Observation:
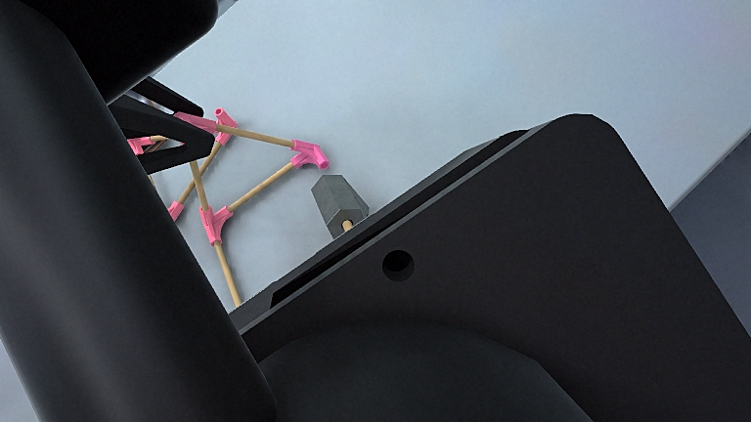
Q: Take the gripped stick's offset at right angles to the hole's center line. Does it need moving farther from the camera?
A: Yes.
